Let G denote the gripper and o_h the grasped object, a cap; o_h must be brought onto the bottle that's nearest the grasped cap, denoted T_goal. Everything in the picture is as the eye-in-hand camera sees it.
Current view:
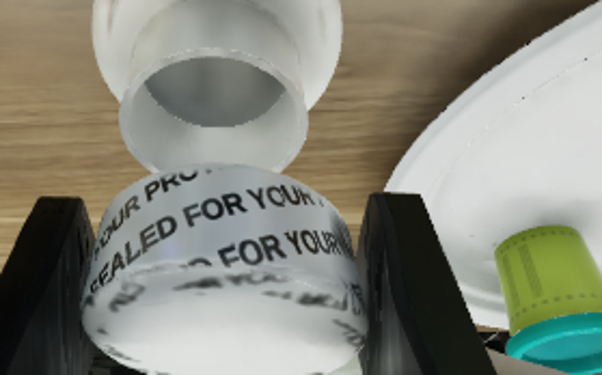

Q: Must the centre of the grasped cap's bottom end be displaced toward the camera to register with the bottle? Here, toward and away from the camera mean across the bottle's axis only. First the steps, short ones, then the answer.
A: Leading end at (224, 243), bottle at (213, 131)
Gap along the axis ≈ 17.4 mm
Pushed straight on, it lands at (225, 161)
Its miss has a component of 29.5 px away from the camera
Scale that way ≈ 4.24 px/mm
Offset = 29.5 / 4.24 = 7.0 mm
So: yes
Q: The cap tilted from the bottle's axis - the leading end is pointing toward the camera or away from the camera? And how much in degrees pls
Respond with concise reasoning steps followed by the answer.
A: Leading end at (224, 243)
10 mm back along its center line: (222, 299)
If it were straight, that would be at (223, 300)
The difference has a component of 0.8 px toward the camera
At about 3.26 px/mm, that's 0.8 / 3.26 = 0.2 mm
Its tail end leans asin(0.2 / 10) = 1° that way, so its leading end points away from the camera
So: 1 deg away
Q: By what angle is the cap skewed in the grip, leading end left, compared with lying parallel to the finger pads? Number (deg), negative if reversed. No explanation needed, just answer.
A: 0
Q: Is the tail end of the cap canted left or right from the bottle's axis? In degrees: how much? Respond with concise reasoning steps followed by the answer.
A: Leading end at (224, 243)
10 mm back along its center line: (222, 299)
If it were straight, that would be at (223, 300)
The difference has a component of 1.2 px left
At about 6.95 px/mm, that's 1.2 / 6.95 = 0.2 mm
Its tail end leans asin(0.2 / 10) = 1° that way, so its leading end points right
So: 1 deg left
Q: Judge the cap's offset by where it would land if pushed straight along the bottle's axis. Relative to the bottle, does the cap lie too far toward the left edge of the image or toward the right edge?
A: It lies too far toward the right edge.
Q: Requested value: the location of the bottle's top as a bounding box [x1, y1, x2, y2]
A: [118, 48, 308, 191]
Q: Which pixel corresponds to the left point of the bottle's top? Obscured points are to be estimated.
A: (118, 129)
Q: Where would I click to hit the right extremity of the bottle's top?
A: (308, 133)
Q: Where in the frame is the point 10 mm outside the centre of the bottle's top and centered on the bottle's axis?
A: (211, 177)
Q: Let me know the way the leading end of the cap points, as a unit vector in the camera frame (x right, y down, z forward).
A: [0.04, -0.81, 0.59]
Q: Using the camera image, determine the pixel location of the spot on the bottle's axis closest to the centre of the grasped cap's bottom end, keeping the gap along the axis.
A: (210, 215)
